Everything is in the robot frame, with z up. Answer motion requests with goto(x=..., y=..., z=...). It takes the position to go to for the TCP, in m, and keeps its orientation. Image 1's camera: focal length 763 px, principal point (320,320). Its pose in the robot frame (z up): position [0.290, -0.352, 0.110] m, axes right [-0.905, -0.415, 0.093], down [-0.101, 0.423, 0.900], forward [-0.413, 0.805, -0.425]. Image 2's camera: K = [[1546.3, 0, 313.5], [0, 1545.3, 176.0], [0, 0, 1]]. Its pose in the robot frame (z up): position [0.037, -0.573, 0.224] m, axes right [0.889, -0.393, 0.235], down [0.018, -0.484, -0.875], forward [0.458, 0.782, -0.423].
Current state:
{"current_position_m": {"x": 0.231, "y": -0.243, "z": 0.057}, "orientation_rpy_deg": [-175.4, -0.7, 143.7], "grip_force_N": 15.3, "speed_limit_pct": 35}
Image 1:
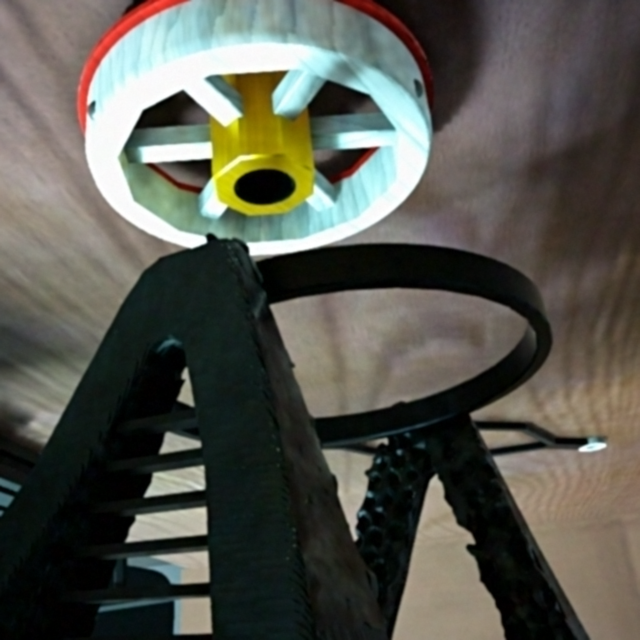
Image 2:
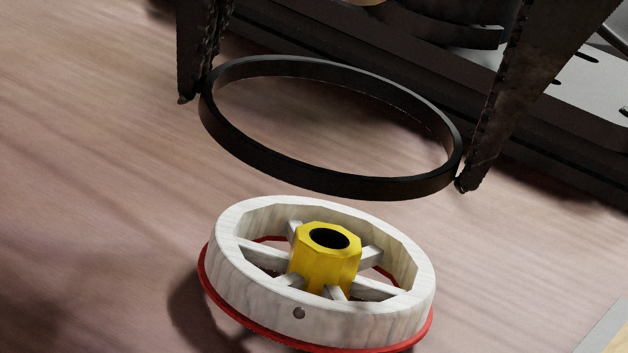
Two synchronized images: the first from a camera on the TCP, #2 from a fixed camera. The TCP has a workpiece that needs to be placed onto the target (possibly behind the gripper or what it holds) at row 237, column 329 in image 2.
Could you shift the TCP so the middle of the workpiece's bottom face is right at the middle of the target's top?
goto(x=0.242, y=-0.241, z=0.023)
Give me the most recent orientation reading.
[-175.4, -0.7, 143.7]
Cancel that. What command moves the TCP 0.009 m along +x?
goto(x=0.240, y=-0.243, z=0.057)
